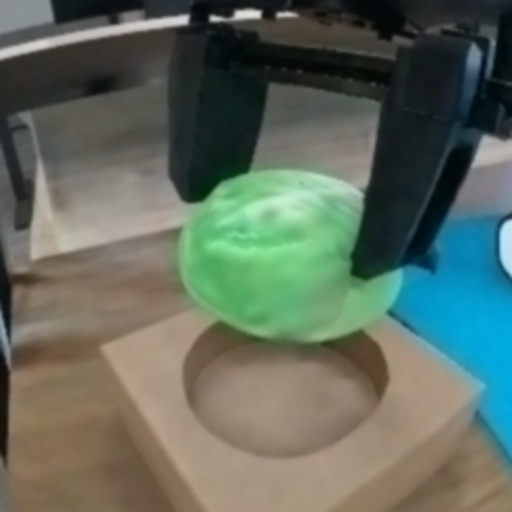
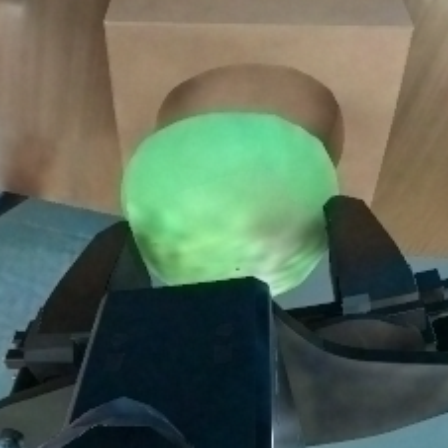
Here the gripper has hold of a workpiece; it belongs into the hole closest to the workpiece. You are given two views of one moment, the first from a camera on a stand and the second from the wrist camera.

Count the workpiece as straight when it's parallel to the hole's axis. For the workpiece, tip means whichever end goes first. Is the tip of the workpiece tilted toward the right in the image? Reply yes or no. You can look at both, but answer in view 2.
no
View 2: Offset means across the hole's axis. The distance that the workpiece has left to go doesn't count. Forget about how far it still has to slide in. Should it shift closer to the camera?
No
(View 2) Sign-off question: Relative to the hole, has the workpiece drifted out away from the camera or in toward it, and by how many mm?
In toward the camera, 5.7 mm
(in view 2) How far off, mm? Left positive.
6.1 mm
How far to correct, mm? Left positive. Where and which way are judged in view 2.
-6.1 mm
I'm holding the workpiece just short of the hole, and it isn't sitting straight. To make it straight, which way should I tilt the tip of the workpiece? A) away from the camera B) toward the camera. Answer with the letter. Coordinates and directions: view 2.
B
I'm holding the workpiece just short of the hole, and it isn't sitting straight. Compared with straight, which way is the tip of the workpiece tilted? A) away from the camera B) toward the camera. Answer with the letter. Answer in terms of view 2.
A
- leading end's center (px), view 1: (288, 273)
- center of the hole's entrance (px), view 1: (284, 368)
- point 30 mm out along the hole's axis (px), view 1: (288, 286)
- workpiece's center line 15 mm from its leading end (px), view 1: (295, 224)
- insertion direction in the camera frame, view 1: [0.14, 0.82, 0.55]
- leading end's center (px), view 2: (232, 197)
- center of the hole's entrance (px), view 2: (251, 141)
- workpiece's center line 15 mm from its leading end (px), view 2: (233, 235)
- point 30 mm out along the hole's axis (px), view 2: (253, 212)
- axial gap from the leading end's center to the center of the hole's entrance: 28.8 mm
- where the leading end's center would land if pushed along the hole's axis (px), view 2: (232, 129)
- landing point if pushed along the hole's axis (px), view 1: (286, 350)
